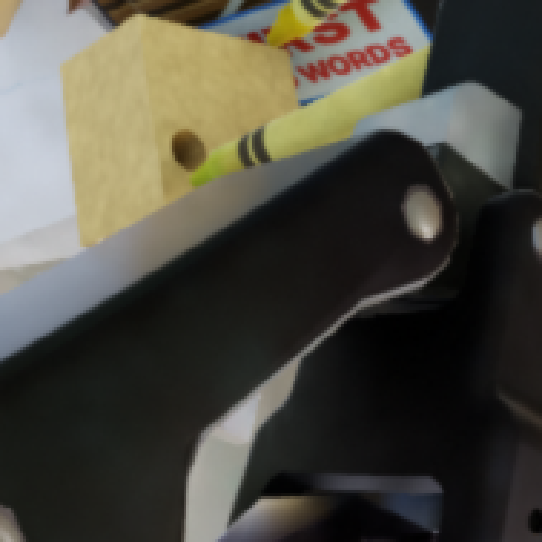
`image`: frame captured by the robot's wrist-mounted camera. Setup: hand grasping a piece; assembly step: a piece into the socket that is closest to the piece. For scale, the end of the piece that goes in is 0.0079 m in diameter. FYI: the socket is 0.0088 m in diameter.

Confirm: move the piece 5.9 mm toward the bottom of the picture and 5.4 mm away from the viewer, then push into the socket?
Not yet. That move goes the wrong way. Shift the piece 5.9 mm toward the top of the picture and 5.4 mm away from the viewer. Then slide it straight in.
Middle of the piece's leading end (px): (194, 182)
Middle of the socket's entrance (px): (188, 150)
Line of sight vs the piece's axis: 43 degrees
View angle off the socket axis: 45 degrees

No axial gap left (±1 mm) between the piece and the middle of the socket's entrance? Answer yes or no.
No
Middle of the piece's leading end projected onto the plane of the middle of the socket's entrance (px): (184, 186)
